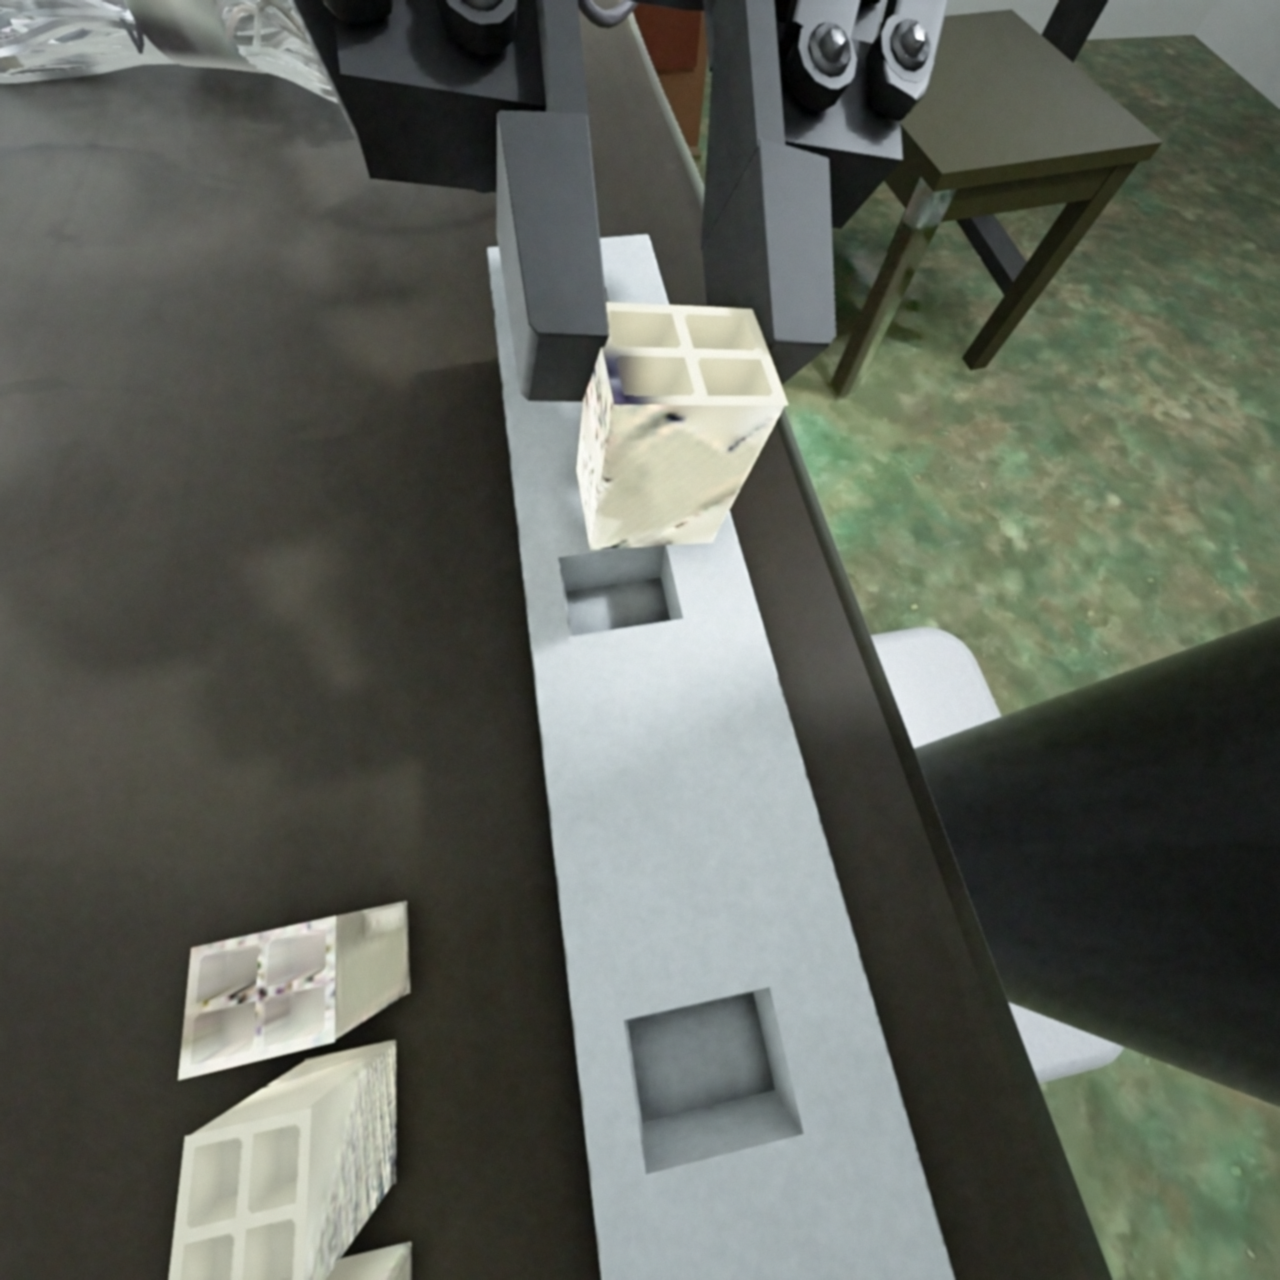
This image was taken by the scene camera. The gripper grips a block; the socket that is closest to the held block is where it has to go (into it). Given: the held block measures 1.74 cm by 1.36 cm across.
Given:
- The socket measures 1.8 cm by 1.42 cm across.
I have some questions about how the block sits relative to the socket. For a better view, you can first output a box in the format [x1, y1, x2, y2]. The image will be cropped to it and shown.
[390, 270, 900, 780]
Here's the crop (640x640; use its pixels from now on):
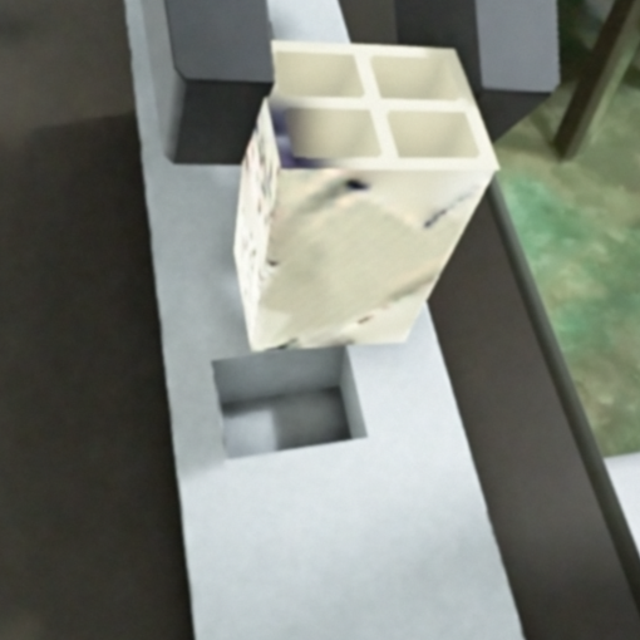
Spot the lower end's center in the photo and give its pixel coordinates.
(319, 294)
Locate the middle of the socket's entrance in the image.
(288, 398)
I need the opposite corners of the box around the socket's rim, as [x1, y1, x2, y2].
[210, 341, 368, 459]
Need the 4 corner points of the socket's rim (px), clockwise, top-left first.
(210, 360), (346, 341), (368, 437), (224, 459)
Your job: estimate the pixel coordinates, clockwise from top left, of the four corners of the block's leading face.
(234, 247), (380, 244), (406, 341), (251, 351)
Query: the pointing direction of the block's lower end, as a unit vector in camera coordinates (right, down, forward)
[-0.17, 0.39, 0.91]
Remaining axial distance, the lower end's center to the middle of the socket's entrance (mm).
13.8 mm
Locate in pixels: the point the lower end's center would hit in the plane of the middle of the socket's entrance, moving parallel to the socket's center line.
(315, 359)
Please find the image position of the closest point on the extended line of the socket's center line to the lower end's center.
(287, 338)
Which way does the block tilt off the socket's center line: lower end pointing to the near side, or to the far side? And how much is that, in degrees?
Near side, 1.1°
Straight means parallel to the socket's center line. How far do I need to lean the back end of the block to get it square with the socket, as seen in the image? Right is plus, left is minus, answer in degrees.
-8.2°
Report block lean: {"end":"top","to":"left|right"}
{"end":"top","to":"right"}
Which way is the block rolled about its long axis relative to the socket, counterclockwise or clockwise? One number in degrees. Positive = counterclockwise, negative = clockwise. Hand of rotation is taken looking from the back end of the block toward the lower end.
0.1
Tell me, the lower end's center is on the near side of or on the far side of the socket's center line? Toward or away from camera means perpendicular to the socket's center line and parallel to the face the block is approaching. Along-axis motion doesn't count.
Far side
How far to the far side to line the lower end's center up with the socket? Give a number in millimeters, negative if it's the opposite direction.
-5.9
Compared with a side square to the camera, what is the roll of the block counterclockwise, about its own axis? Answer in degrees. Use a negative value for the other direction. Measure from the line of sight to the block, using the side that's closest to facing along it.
23.9
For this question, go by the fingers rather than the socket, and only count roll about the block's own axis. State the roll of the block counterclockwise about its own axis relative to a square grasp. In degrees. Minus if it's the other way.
-0.6
